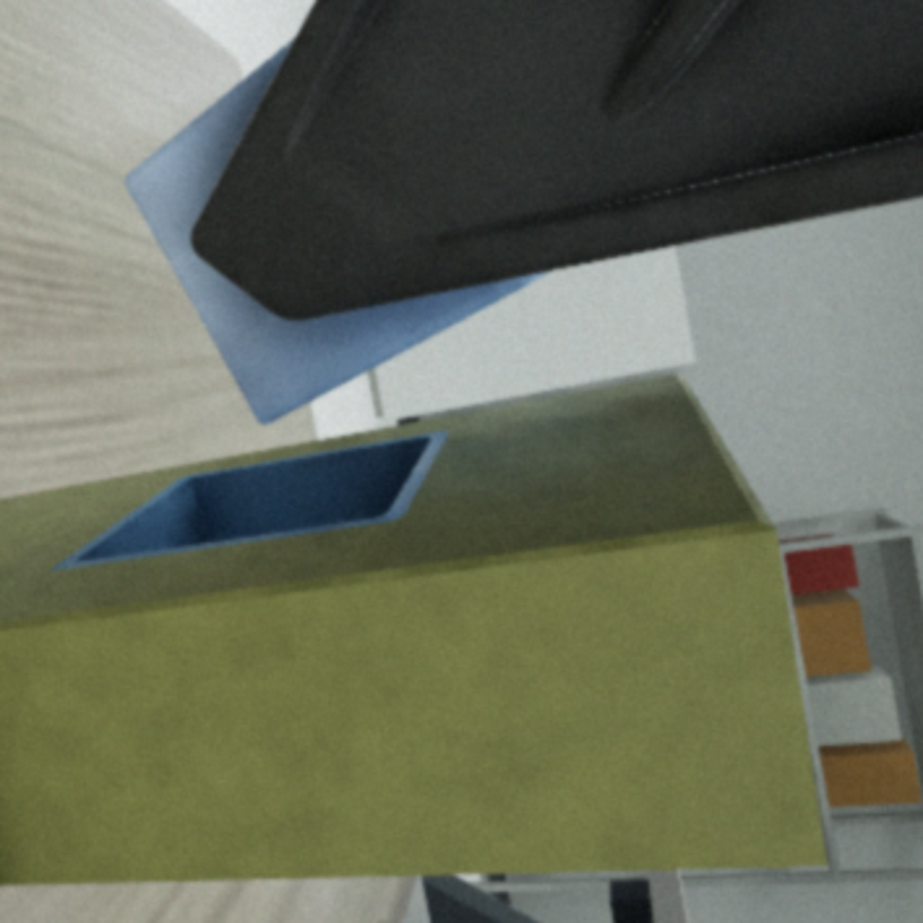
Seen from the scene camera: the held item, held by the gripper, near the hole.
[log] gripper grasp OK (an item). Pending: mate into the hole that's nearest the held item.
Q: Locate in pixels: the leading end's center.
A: (430, 335)
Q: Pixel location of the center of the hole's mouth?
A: (268, 493)
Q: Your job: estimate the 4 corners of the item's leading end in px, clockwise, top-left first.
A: (255, 431), (362, 368), (589, 248), (535, 285)
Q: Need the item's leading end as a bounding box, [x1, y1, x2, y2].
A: [255, 248, 589, 431]
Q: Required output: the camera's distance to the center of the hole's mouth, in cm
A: 10.1 cm
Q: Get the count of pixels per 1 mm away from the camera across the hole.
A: 2.2
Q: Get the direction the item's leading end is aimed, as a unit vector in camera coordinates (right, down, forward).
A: [0.48, 0.88, 0.06]
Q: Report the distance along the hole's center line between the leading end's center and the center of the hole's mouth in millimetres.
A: 12.0 mm
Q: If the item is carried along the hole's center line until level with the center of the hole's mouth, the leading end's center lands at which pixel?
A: (454, 445)
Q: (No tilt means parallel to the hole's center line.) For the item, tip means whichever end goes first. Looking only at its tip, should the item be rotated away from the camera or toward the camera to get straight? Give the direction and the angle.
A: Away from the camera, 6°
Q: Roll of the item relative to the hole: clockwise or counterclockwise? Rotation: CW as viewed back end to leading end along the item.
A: clockwise
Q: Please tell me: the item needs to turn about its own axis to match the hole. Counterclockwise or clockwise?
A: counterclockwise
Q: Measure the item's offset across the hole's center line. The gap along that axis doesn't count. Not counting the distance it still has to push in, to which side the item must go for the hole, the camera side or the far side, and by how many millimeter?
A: To the camera side, 2.5 mm.
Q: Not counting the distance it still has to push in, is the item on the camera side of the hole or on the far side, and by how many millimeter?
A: On the far side, 2.5 mm.
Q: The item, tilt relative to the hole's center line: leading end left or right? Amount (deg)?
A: right, 15 degrees
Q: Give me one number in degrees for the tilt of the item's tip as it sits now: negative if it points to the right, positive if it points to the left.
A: -15°
